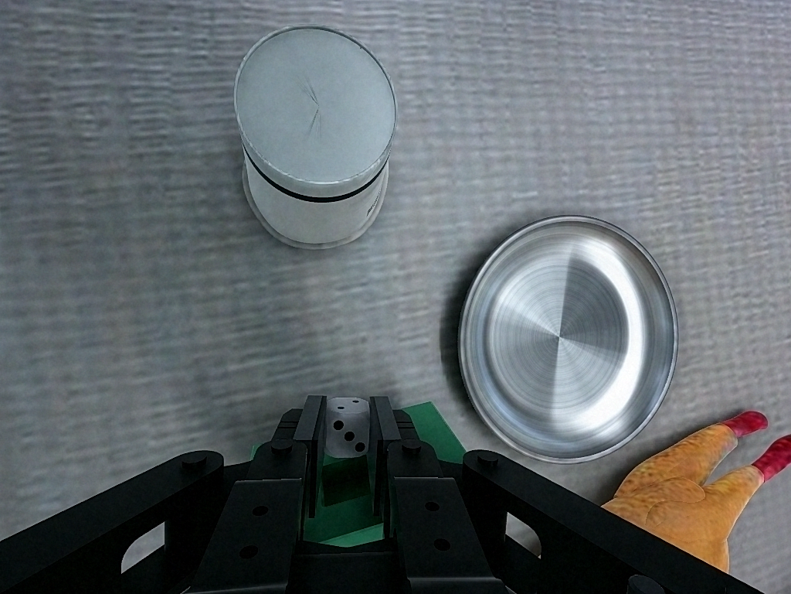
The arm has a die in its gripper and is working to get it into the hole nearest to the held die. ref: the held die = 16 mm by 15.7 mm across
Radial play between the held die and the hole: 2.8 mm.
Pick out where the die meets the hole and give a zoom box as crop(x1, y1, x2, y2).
crop(260, 370, 440, 550)
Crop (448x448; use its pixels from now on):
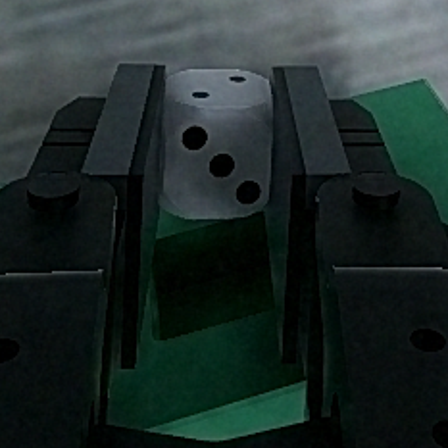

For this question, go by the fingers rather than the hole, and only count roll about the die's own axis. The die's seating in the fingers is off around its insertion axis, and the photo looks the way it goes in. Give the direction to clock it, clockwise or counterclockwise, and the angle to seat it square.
clockwise, 7°

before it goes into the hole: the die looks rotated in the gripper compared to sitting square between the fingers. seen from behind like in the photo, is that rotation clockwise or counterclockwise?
counterclockwise

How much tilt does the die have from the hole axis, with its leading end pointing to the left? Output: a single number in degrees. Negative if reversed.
14

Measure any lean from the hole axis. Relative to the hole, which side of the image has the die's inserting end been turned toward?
Left

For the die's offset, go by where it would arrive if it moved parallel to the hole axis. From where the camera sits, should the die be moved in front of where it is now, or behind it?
in front

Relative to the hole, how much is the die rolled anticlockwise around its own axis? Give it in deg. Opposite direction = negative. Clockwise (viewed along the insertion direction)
0

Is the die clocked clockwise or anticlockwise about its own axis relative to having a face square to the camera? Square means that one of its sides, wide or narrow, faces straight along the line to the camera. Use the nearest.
anticlockwise

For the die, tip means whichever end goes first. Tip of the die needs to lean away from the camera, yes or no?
Yes

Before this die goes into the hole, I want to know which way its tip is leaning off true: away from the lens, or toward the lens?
Toward the lens

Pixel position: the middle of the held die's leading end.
(211, 194)

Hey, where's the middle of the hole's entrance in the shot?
(224, 268)

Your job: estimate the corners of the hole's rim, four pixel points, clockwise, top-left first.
(145, 242), (284, 204), (313, 297), (152, 344)

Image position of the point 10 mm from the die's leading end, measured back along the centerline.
(216, 127)

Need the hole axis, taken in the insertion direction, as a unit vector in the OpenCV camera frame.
[0.13, 0.96, 0.23]

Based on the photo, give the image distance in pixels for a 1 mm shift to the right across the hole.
7.2

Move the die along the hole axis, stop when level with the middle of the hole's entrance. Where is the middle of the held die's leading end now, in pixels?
(221, 250)
